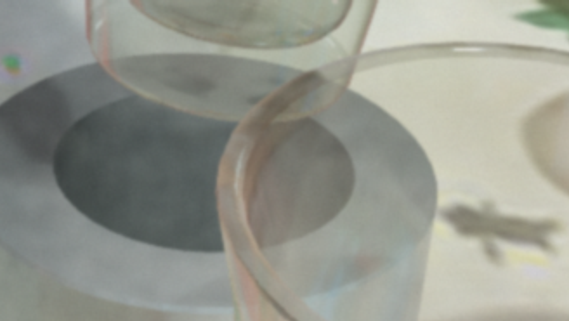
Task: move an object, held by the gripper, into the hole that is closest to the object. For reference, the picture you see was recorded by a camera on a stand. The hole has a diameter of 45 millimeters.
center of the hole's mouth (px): [207, 164]
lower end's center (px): [220, 58]
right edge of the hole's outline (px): [355, 172]
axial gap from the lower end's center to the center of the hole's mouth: 17 mm
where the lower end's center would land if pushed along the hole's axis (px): [216, 157]
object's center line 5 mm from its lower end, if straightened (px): [221, 27]
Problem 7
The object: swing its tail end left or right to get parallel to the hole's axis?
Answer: left
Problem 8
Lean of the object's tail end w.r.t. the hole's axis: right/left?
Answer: right
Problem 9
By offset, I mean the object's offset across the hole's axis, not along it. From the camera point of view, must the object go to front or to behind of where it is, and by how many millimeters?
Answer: To front, 2 mm
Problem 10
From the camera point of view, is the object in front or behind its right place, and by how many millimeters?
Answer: Behind, 2 mm
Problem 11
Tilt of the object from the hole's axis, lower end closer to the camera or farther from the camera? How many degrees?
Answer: 1 degree closer
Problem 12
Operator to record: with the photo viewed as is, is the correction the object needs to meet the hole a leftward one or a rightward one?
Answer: Leftward
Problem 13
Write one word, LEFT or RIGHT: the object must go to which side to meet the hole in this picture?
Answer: LEFT
